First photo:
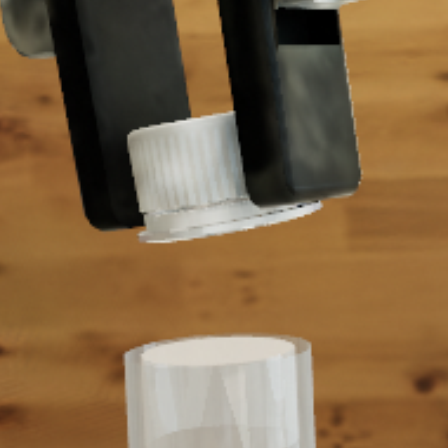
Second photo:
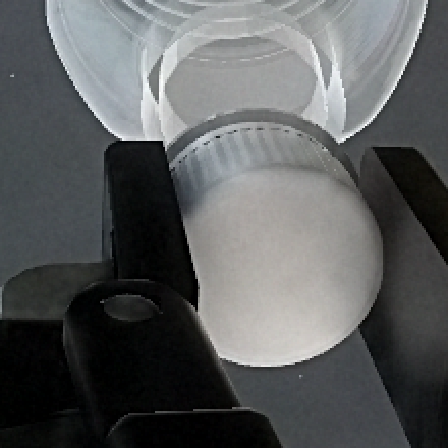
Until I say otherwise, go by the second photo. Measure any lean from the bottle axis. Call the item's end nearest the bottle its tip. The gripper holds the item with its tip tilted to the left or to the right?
The tip is tilted to the left.
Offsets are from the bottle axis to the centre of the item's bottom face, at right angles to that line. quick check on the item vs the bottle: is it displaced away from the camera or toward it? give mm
away from the camera, 5.4 mm
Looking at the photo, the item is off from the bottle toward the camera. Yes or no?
No
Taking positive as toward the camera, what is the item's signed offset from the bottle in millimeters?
-5.4 mm
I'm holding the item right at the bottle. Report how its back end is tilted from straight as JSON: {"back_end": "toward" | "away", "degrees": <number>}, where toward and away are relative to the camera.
{"back_end": "toward", "degrees": 3}
